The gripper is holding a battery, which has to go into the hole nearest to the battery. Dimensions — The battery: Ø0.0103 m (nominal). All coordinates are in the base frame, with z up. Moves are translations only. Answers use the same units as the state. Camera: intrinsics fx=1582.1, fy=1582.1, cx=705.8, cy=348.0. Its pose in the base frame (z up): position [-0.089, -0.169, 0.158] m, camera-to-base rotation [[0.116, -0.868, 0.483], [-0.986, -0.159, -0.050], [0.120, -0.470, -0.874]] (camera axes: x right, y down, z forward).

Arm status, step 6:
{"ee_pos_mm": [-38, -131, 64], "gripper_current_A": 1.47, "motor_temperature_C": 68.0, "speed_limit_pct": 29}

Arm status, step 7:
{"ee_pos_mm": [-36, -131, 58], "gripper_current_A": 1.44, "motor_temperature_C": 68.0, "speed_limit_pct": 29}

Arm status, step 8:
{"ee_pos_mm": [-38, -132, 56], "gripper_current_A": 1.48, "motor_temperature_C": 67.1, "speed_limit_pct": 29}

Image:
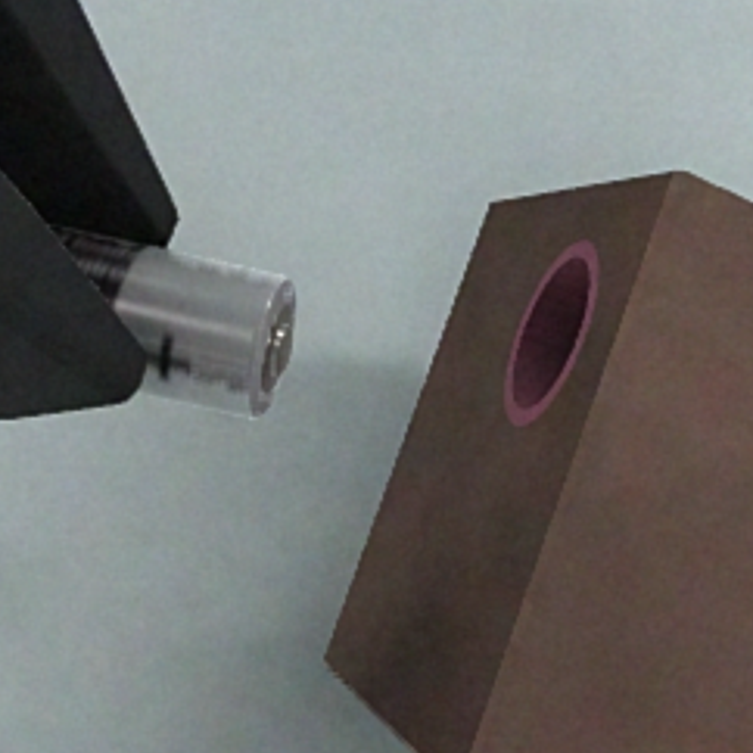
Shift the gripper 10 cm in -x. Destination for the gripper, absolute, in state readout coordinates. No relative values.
[-138, -132, 56]
